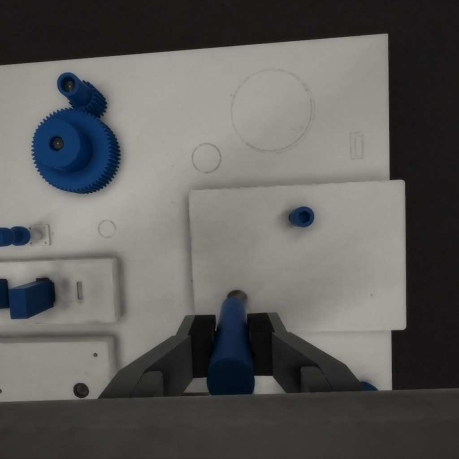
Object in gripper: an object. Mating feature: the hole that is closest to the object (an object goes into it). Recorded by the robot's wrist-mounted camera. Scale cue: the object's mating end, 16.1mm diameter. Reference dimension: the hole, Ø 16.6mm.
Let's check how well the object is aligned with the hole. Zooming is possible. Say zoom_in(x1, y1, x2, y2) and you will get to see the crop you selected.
zoom_in(180, 270, 320, 410)
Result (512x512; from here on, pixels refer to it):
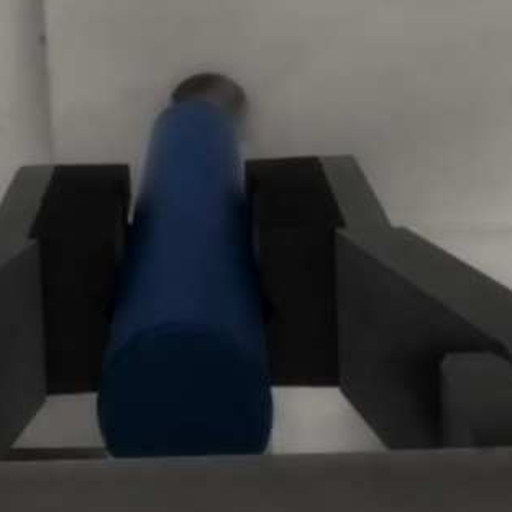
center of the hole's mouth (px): [208, 115]
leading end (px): [194, 145]
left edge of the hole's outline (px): [166, 114]
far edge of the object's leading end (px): [194, 191]
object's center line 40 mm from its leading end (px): [188, 324]
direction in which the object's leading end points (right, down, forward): [0.04, 0.01, 1.00]
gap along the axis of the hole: 14.8 mm
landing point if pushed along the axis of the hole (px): [194, 106]
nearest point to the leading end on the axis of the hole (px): [209, 155]
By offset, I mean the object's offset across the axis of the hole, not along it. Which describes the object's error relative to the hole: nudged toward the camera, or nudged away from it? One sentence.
It's nudged toward the camera.
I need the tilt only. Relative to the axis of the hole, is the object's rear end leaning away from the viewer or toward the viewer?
toward
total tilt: 3°
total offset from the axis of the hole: 3.3 mm
